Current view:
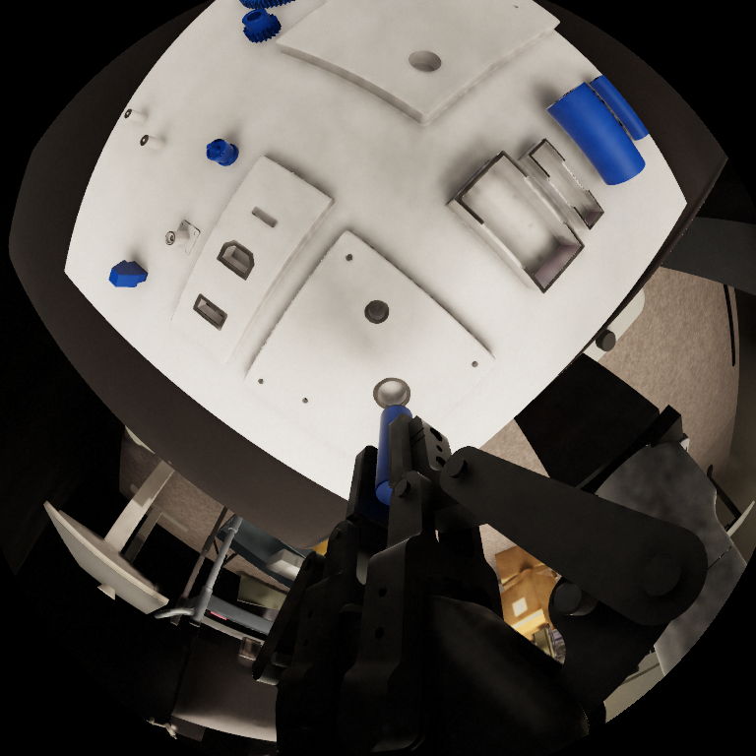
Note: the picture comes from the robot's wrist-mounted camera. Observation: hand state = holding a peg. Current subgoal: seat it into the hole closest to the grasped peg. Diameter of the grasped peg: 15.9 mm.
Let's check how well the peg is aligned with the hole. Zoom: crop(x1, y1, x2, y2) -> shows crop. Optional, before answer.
crop(350, 340, 460, 450)
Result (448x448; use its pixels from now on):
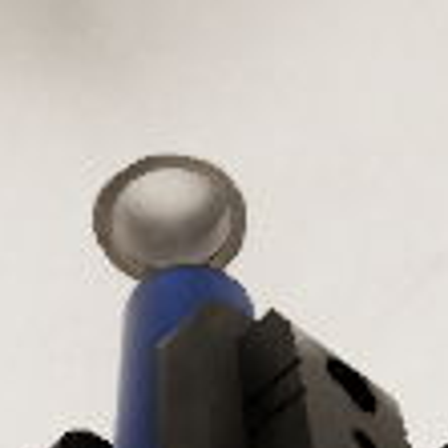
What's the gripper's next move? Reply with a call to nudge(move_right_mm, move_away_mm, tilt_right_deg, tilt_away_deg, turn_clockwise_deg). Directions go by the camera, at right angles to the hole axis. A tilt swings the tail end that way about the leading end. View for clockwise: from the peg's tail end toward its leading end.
nudge(-1.7, 2.3, 1, 0, 0)
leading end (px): (188, 317)
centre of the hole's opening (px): (171, 222)
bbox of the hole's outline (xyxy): [111, 169, 231, 272]
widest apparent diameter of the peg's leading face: 132 px
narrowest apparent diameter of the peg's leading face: 108 px
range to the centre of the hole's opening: 16.6 cm
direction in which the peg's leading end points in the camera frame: [0.05, -0.44, 0.90]
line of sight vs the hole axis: 29°
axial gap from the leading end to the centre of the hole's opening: 28 mm
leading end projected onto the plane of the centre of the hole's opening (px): (183, 208)
